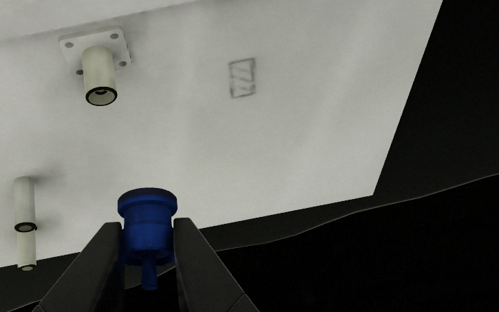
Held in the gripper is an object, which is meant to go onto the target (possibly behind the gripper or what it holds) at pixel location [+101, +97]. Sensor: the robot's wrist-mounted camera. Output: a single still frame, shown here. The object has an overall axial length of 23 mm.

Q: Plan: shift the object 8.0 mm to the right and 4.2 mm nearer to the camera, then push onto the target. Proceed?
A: No. That move goes the wrong way. Tilt the object's rear end 7° to the right, pivoting on its leading end. Move the object 8.0 mm to the left and 4.2 mm nearer to the camera. Then push it straight on.
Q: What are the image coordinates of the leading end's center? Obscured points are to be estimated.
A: [147, 198]
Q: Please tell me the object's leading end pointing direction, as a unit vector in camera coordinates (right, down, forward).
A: [-0.02, -0.84, 0.54]
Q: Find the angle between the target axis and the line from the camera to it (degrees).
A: 54
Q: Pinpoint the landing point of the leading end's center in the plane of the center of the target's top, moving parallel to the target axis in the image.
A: [132, 102]
